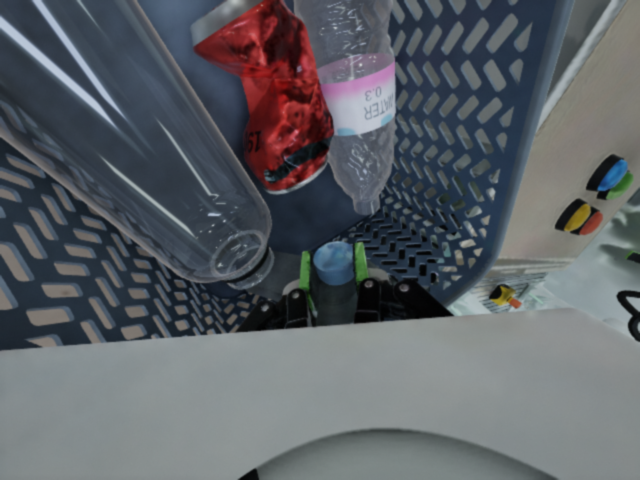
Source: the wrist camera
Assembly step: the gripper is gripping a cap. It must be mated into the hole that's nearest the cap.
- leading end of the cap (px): [338, 270]
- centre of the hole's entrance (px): [335, 284]
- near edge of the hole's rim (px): [340, 302]
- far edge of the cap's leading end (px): [334, 257]
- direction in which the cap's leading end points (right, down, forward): [0.23, 0.73, 0.64]
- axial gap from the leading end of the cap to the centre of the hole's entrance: 8 mm
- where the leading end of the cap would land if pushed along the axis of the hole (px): [339, 277]
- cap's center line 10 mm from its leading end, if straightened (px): [335, 261]

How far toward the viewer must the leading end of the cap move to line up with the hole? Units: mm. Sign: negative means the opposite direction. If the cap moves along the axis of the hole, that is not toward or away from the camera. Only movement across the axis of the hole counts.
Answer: 5
